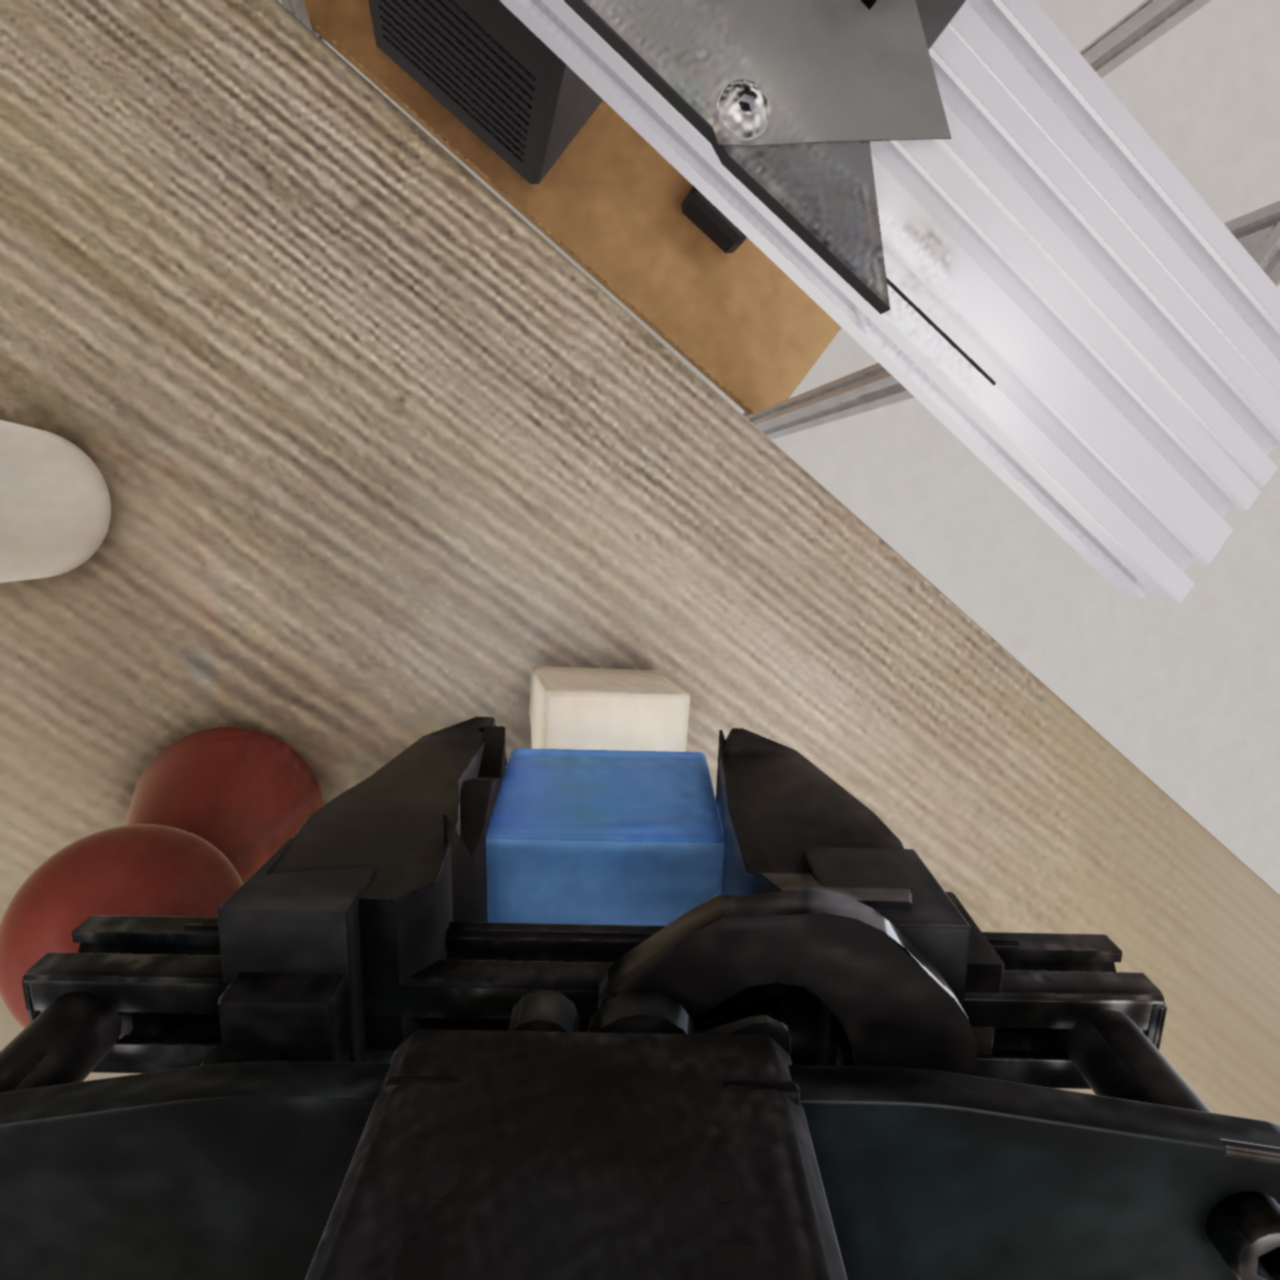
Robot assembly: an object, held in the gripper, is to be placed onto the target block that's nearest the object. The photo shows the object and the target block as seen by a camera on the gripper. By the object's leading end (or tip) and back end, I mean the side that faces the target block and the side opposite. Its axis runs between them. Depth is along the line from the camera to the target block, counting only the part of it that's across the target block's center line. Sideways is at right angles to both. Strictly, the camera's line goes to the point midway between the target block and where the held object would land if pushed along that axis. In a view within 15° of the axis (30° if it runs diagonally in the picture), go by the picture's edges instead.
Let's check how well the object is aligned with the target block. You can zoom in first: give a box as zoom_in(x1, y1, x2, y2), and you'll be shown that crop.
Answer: zoom_in(150, 430, 920, 1200)
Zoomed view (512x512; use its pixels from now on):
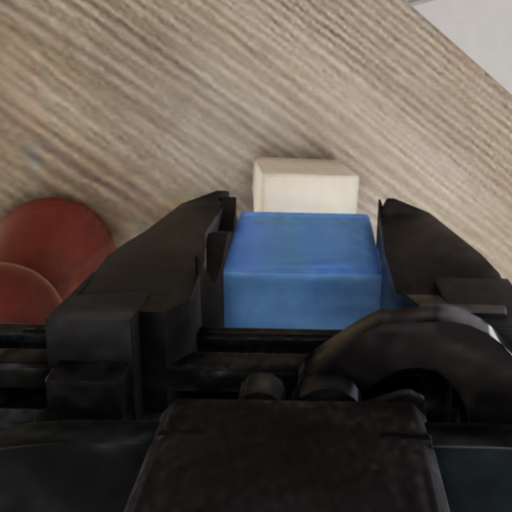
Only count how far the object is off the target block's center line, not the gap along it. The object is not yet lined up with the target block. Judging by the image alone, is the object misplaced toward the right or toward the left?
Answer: Toward the left
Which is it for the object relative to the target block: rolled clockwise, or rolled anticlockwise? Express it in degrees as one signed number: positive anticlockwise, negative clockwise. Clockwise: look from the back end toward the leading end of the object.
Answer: +3
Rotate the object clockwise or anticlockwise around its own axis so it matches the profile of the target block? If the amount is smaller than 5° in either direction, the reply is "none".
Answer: none
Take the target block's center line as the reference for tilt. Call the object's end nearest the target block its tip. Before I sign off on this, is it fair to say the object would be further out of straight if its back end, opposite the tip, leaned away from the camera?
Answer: Yes
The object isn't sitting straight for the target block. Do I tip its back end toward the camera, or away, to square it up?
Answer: Toward
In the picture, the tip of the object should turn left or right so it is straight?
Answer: left
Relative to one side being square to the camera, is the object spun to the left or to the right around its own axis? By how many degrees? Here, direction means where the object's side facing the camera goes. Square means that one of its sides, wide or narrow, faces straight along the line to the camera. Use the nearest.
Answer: Left, 2°
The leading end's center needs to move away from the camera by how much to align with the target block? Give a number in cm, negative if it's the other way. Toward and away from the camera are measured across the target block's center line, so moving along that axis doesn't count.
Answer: +0.30
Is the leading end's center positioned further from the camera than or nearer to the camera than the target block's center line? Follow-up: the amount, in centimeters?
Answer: Nearer, 0.30 cm
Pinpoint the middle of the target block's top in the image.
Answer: (305, 271)
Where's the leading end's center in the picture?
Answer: (303, 326)
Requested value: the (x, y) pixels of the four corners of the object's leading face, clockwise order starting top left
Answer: (240, 209), (369, 212), (358, 429), (243, 428)
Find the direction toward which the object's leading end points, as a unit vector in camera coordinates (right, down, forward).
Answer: [-0.01, -0.26, 0.97]
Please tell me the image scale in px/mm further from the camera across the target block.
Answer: 3.1
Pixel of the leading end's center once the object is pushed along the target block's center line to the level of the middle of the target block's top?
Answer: (282, 271)
